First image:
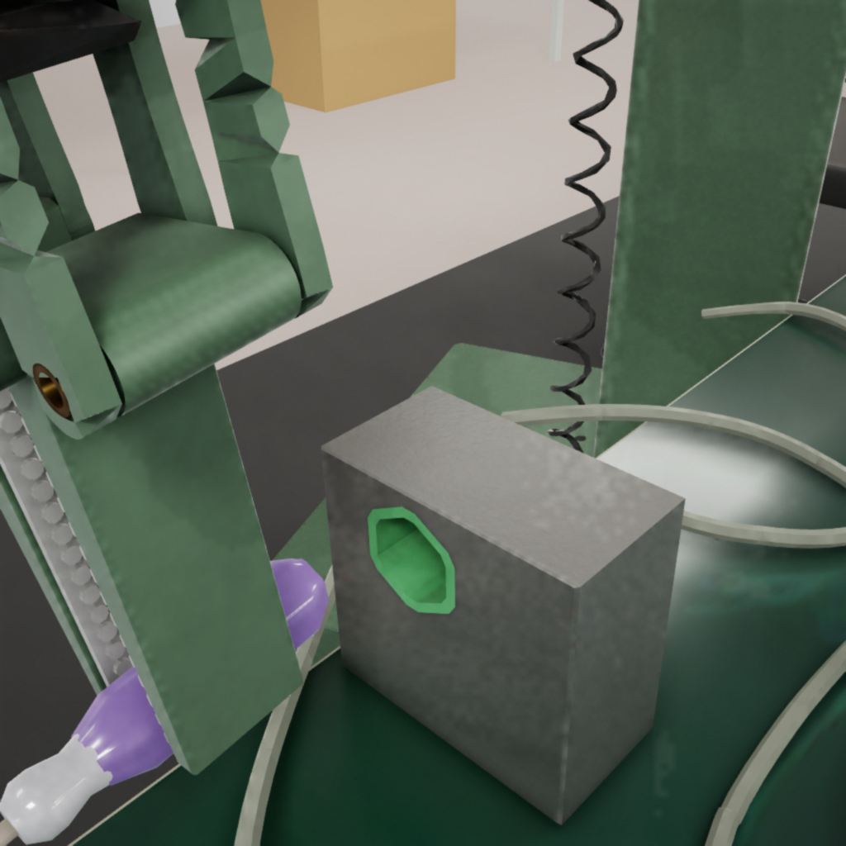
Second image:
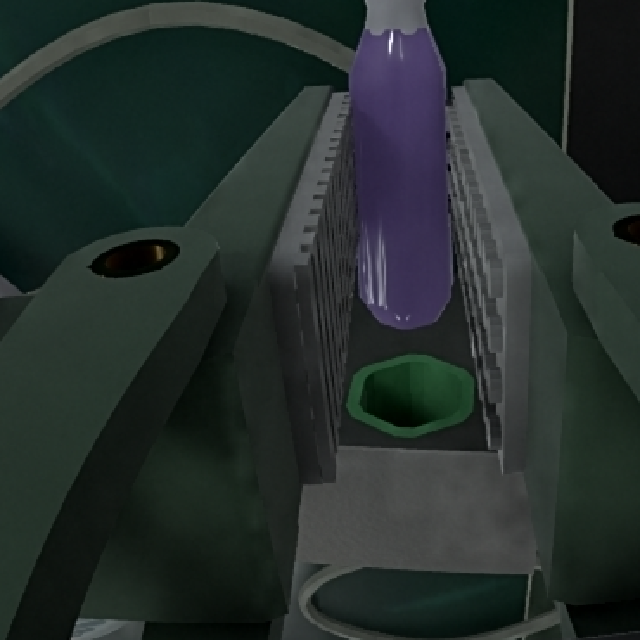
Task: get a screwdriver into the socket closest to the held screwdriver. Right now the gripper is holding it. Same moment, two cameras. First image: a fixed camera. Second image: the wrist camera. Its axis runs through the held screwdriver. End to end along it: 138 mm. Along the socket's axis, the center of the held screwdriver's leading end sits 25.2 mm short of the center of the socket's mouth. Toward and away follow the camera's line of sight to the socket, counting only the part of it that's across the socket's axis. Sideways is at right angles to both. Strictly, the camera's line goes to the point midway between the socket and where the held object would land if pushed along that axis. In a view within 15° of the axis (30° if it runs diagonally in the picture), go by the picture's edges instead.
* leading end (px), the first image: x=309, y=579
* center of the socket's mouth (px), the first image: x=410, y=561
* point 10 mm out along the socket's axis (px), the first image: x=375, y=585
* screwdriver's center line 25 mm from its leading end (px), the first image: x=204, y=667
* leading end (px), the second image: x=408, y=315
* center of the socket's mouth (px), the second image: x=411, y=392
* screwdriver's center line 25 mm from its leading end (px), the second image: x=402, y=172
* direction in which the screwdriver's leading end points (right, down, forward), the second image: [0.02, 0.90, 0.43]
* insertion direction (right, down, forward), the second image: [0.00, 0.84, 0.55]
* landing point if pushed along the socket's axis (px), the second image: x=412, y=427
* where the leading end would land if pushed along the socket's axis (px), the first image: x=404, y=518

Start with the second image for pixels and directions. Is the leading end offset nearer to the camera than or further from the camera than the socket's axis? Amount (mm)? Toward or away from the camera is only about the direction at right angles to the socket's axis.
nearer, 10.5 mm

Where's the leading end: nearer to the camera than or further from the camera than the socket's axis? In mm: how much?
nearer, 10.5 mm

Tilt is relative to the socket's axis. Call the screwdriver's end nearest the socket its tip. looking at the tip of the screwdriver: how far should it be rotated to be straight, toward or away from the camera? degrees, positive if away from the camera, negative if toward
+8°

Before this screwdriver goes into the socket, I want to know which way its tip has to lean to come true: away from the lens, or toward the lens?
Away from the lens
